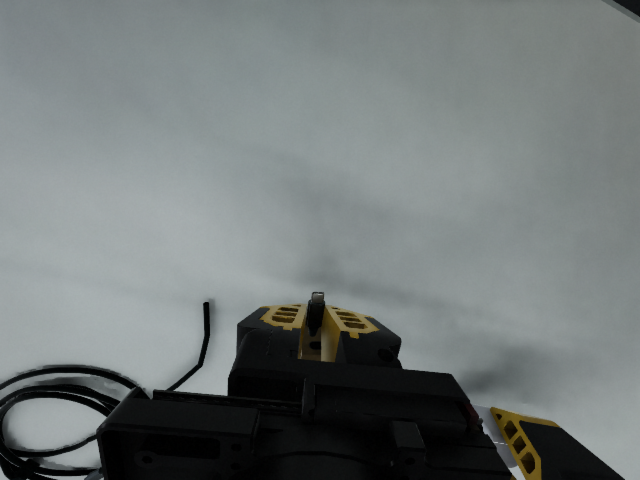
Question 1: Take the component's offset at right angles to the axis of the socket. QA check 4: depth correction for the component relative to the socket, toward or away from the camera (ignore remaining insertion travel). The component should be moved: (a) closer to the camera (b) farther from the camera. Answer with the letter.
b

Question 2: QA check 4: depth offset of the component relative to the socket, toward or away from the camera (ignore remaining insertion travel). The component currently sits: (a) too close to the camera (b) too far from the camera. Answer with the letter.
a

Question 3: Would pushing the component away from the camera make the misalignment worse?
No

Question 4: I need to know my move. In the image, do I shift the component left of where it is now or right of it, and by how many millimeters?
Right of it, 5 mm
